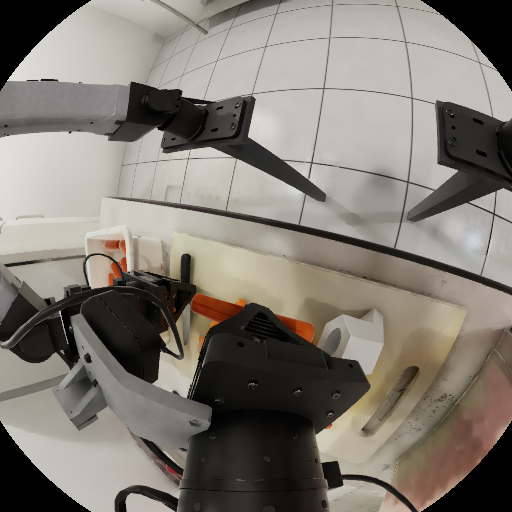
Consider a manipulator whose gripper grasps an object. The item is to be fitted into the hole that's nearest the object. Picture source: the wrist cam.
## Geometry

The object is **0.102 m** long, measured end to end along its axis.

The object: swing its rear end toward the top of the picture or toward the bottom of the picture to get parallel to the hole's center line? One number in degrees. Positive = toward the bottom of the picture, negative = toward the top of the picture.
-1

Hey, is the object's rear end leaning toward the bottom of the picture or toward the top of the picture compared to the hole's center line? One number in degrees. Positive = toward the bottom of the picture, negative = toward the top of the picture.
1

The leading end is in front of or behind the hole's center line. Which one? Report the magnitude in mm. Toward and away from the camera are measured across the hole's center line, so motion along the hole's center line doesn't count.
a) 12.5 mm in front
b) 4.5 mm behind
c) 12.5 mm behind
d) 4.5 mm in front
c
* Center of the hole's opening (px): [331, 343]
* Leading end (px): [308, 338]
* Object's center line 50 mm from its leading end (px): [253, 322]
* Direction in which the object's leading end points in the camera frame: [0.94, 0.34, 0.09]
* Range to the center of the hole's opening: 18.2 cm
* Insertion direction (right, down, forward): [0.94, 0.35, 0.06]
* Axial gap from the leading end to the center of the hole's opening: 16.0 mm
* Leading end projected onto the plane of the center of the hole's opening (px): [324, 342]
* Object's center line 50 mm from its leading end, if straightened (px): [253, 322]
